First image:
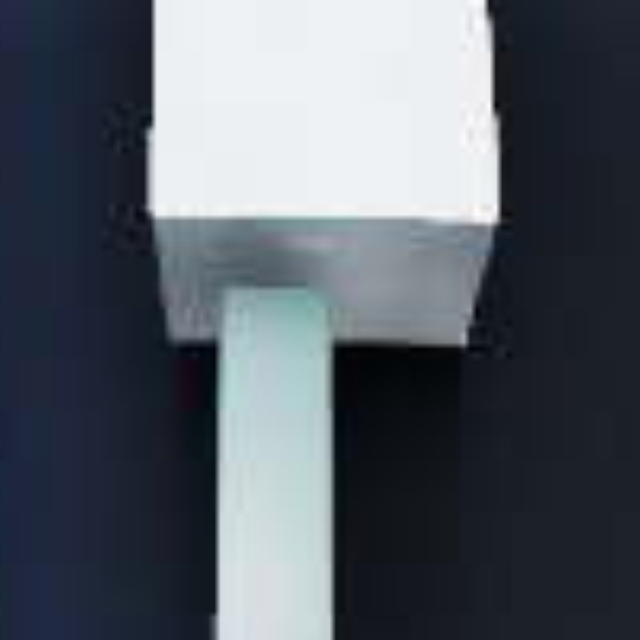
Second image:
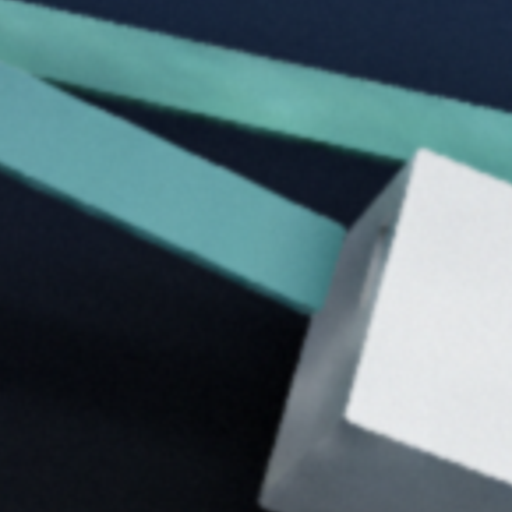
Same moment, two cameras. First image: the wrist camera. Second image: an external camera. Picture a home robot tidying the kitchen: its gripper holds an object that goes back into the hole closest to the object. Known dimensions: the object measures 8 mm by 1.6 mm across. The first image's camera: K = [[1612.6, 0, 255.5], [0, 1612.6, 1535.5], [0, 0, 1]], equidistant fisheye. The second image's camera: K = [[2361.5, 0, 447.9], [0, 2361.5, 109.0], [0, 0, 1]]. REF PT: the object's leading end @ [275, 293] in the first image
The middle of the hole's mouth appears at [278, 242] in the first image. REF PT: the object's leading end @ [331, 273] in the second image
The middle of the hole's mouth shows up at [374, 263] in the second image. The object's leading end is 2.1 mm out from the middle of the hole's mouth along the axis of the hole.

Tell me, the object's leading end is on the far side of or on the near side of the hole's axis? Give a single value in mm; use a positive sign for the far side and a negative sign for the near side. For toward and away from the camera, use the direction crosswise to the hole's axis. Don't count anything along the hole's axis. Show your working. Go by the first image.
The first image: leading end at [275, 293], hole at [278, 242]
The second image: leading end at [331, 273], hole at [374, 263]
Let g be the gap along the axis, d the offset away from the first image's camera, and s the offset to the right in the first image
s ≈ -0.3 mm
In the first image it looks 4.3 mm out along the axis: 0.86 g + 0.51 d = 4.3
In the second image it looks 2.0 mm across the axis (down is positive): 0.48 d + 0.88 s = 2.0
Solving: g = 2.2 mm, d = 4.7 mm
Final answer: 4.7
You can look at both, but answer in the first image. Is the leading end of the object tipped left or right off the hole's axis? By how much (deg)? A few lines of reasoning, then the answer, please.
Leading end at [275, 293]
20 mm back along its center line: [274, 506]
If it were straight, that would be at [276, 520]
The difference has a component of 1.5 px left
At about 13.88 px/mm, that's 1.5 / 13.88 = 0.1 mm
Its rear end leans asin(0.1 / 20) = 0° that way
Final answer: 0°
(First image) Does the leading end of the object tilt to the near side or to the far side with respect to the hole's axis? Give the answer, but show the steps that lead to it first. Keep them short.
Leading end at [275, 293]
20 mm back along its center line: [274, 506]
If it were straight, that would be at [276, 520]
The difference has a component of 11.6 px to the near side
At about 4.62 px/mm, that's 11.6 / 4.62 = 2.5 mm
Its rear end leans asin(2.5 / 20) = 7° that way, so its leading end points to the far side
Final answer: far side
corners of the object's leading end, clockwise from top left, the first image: [221, 287], [329, 289], [327, 300], [221, 299]
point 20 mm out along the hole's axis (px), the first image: [279, 471]
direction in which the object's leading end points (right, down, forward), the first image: [0.01, -0.99, -0.14]
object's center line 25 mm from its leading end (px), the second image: [54, 142]
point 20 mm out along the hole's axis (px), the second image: [141, 170]
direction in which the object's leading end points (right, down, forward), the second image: [0.85, 0.43, 0.30]
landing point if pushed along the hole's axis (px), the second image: [354, 282]
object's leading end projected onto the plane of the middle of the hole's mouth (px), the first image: [275, 271]
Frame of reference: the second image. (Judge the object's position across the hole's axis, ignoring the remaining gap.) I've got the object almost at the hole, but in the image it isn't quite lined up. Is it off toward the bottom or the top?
bottom
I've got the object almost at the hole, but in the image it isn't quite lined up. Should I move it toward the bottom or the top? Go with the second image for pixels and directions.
top
